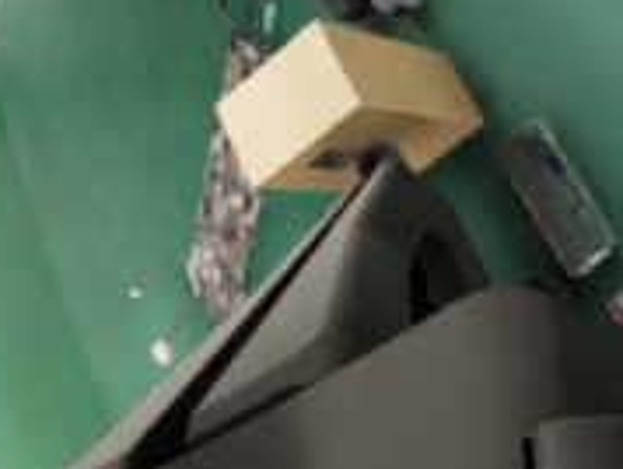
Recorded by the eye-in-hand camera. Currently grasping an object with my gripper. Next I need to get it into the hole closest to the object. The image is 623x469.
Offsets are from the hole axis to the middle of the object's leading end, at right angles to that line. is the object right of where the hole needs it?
yes
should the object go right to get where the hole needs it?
no
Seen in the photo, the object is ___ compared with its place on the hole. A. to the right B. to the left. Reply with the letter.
A
